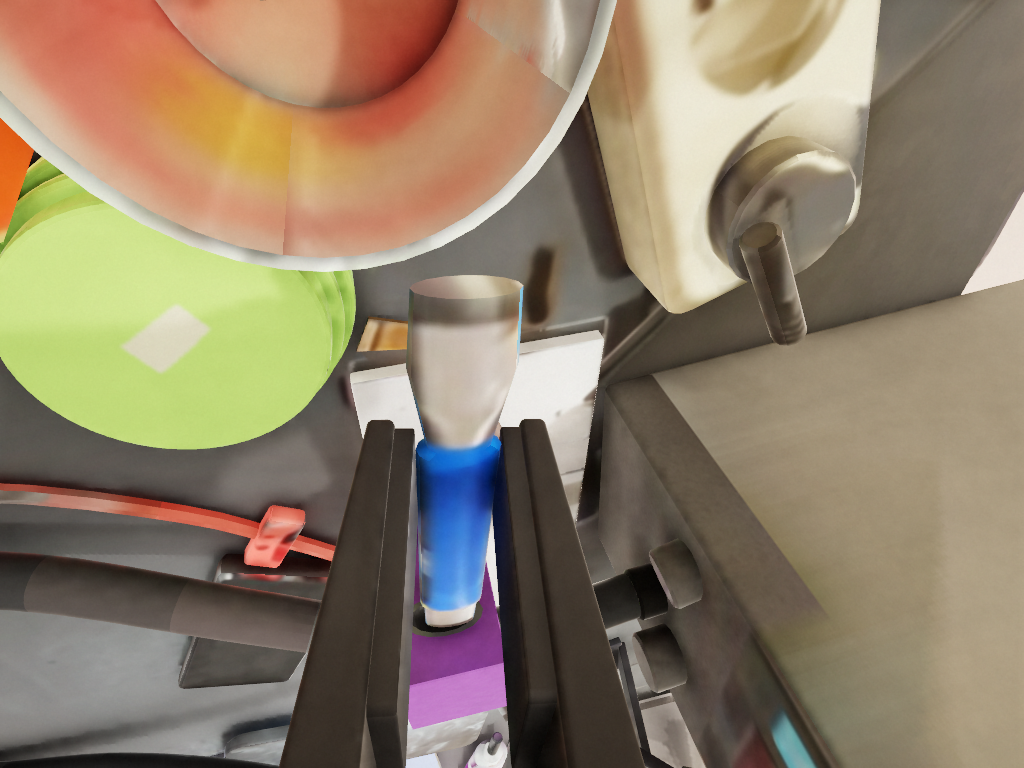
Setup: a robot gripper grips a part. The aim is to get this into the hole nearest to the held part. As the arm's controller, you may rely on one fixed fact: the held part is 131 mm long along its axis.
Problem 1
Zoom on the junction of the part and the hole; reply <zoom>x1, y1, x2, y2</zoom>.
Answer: <zoom>350, 450, 570, 670</zoom>
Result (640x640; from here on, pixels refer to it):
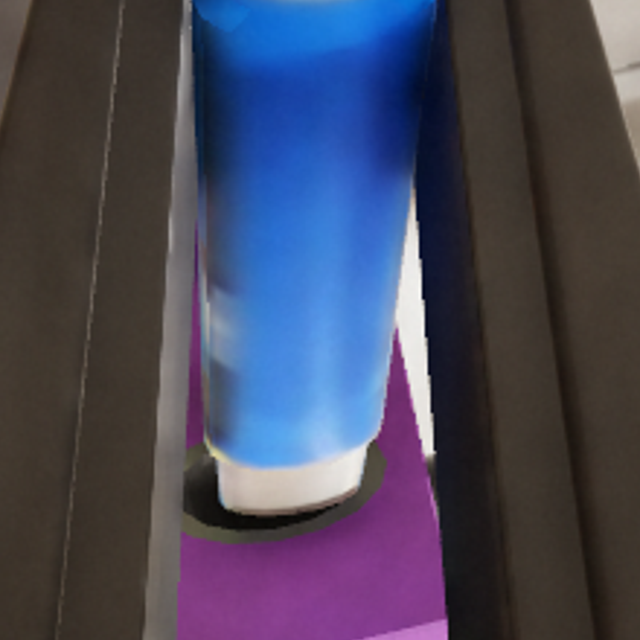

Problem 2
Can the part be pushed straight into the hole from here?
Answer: No. Tilt the part's tail end 4° left and 13° farther from the camera, pivoting on its leading end. Shift the part 2 mm left and 3 mm farther from the camera. Then push it straight in.
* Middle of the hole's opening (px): [270, 479]
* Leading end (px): [290, 492]
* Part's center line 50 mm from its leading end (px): [301, 315]
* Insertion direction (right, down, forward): [0.03, 0.75, 0.66]
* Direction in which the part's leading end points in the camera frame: [-0.10, 0.60, 0.79]
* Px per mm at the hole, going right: 10.1
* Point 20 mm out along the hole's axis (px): [246, 377]
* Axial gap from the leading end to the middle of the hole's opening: 2 mm
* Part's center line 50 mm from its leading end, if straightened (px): [223, 194]
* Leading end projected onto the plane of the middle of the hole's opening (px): [293, 502]
